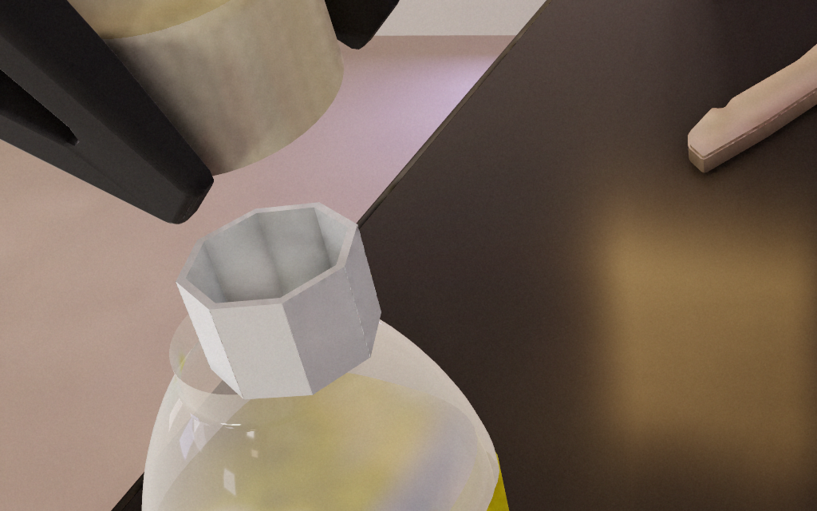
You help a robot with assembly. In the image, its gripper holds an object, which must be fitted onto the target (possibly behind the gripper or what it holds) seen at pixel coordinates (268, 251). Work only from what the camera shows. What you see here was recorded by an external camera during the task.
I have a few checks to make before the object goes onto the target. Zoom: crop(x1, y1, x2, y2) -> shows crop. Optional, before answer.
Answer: crop(100, 0, 570, 470)
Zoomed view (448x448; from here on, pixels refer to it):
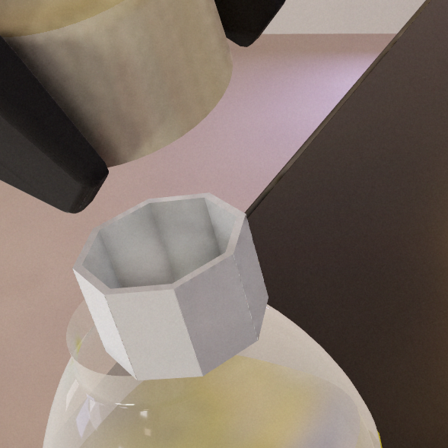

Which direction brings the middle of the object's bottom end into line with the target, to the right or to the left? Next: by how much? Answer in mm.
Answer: left, 1.1 mm

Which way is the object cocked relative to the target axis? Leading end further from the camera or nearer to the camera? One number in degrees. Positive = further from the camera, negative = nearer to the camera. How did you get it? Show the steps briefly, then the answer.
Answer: If it were straight, the object would be seen about 68° from end-on
It's seen about 58° from end-on
Its rear end leans 68 - 58 = 10° nearer to the camera, so its leading end points further from the camera
Answer: 10

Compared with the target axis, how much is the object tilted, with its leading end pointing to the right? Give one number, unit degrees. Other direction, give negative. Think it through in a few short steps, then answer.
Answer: Leading end at x=117, y=89
10 mm back along its center line: x=91, y=29
If it were straight, that would be at x=95, y=22
The difference has a component of 6.0 px to the left
At about 7.5 px/mm, that's 6.0 / 7.5 = 0.8 mm
Its rear end leans asin(0.8 / 10) = 5° that way, so its leading end points to the right
Answer: 5

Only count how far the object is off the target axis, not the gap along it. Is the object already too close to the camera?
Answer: Yes

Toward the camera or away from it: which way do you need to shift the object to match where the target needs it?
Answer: Away
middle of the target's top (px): x=160, y=240
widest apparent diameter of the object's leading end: 240 px
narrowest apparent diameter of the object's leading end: 133 px
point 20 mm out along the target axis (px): x=123, y=130
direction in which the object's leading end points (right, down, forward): [0.22, 0.68, 0.70]
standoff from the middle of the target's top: 27.9 mm
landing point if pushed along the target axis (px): x=171, y=248
